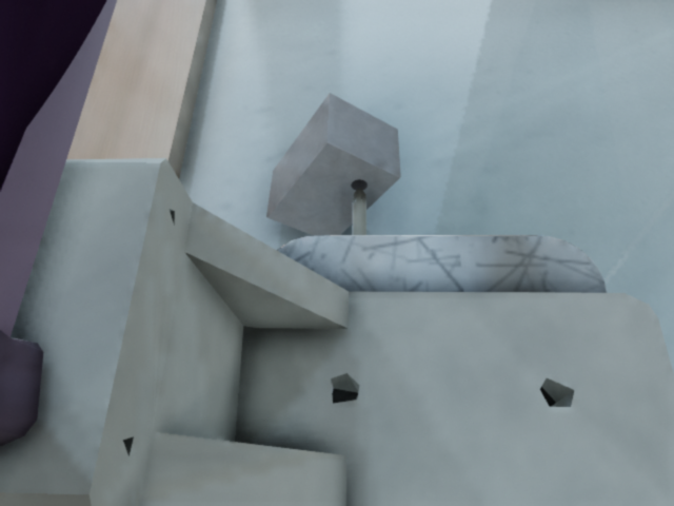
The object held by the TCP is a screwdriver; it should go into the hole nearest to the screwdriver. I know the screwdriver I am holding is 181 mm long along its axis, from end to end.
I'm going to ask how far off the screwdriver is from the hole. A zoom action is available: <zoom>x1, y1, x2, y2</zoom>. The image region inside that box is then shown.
<zoom>290, 130, 400, 240</zoom>
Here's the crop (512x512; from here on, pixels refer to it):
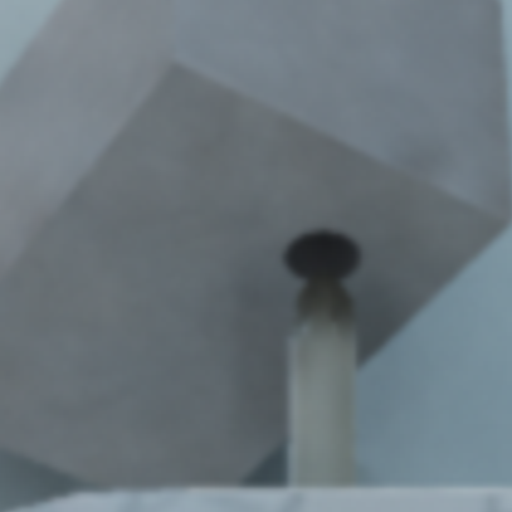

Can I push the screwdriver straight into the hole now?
No. Swing the screwdriver's tail end 9 degrees nearer to the camera, pivoting on its leading end. Then push it straight in.
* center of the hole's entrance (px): (322, 257)
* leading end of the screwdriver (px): (324, 274)
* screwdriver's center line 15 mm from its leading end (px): (323, 432)
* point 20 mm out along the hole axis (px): (322, 446)
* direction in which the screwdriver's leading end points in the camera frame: [0.03, -0.90, 0.44]
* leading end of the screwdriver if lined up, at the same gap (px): (322, 276)
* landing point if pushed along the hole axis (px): (324, 254)
